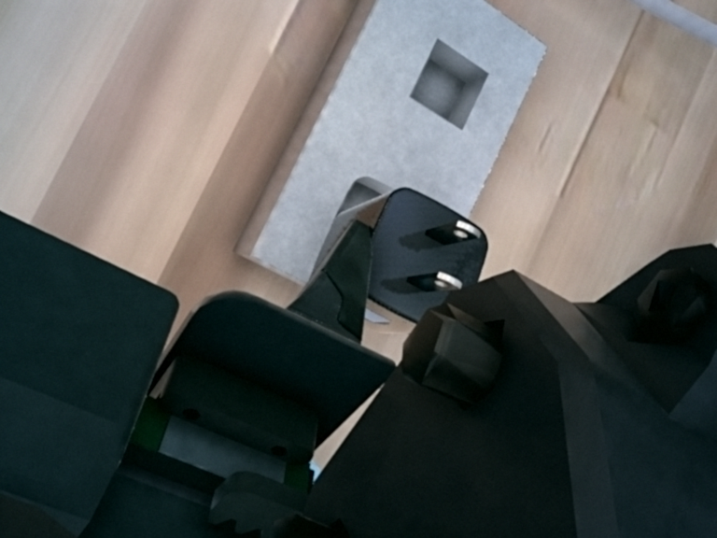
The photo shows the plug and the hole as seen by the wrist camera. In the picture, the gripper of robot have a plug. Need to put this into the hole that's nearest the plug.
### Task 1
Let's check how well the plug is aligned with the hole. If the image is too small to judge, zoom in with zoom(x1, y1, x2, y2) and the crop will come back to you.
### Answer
zoom(110, 80, 470, 440)
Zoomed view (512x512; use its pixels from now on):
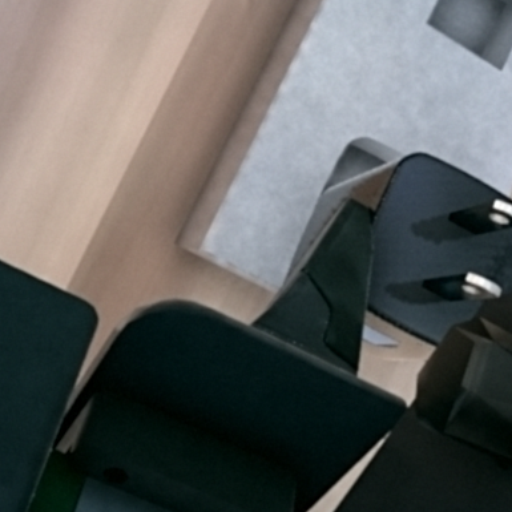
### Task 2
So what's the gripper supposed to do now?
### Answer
Tilt the plug's back end 8 degrees down in the image, pivoting on its leading end. Move the plug 12.5 mm up in the image and 14.8 mm away from the camera. Then guide it straight in.
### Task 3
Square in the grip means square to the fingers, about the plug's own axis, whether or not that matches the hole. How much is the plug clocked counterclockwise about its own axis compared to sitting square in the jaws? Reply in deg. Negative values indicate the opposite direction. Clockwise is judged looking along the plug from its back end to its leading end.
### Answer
+1
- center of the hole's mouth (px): (382, 219)
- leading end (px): (363, 273)
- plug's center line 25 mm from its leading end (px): (417, 263)
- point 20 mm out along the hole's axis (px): (415, 220)
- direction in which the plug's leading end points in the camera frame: [-0.38, 0.08, 0.92]
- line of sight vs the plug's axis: 24 degrees
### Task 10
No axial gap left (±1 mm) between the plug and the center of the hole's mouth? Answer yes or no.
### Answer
no
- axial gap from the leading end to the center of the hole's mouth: 30.4 mm
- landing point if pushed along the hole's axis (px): (319, 263)
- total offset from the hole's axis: 19.4 mm
